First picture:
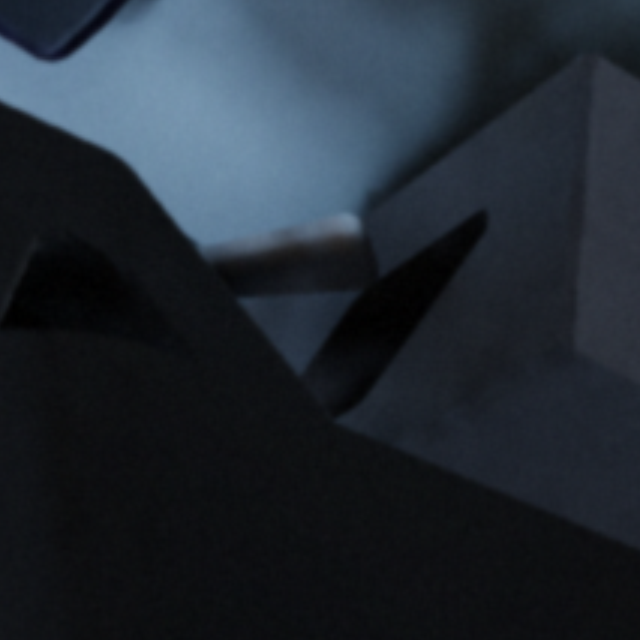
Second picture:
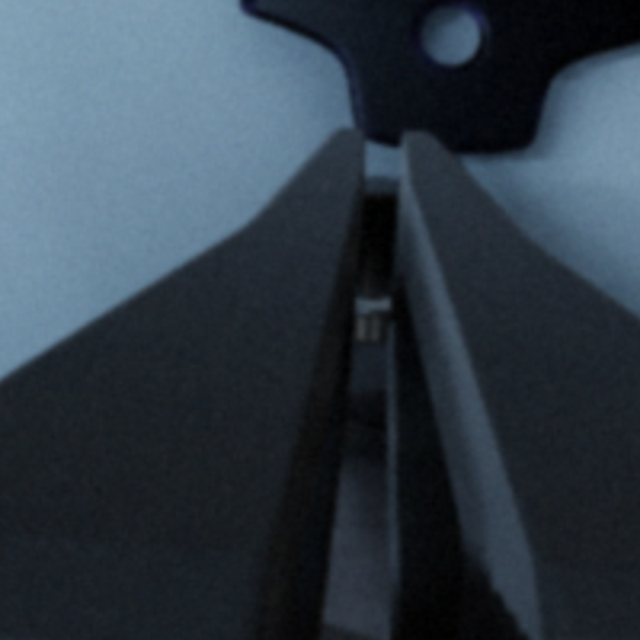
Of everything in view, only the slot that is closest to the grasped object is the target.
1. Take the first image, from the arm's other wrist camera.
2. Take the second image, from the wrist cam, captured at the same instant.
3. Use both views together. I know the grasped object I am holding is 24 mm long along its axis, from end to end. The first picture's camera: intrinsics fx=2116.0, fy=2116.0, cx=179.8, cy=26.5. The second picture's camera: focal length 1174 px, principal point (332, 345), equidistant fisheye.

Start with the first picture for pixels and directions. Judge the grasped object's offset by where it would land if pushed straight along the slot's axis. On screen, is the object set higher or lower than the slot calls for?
lower
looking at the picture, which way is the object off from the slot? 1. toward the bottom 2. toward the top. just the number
1
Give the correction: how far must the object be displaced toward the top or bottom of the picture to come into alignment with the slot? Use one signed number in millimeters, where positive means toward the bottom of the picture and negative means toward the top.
-3.1 mm
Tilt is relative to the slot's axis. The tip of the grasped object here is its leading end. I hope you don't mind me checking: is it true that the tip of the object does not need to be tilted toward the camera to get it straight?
Yes
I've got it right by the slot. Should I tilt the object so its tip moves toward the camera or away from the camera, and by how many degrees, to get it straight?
Tip away from the camera, 2°
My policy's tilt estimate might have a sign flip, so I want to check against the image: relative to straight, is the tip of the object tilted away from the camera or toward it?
The tip is tilted toward the camera.
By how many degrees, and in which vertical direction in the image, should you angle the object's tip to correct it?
2° up
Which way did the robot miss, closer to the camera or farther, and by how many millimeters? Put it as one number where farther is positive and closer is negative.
+6.7 mm
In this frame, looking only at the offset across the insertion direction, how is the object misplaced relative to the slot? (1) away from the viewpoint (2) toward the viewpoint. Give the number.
1
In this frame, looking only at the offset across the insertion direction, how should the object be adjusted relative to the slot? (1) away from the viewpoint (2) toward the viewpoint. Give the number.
2
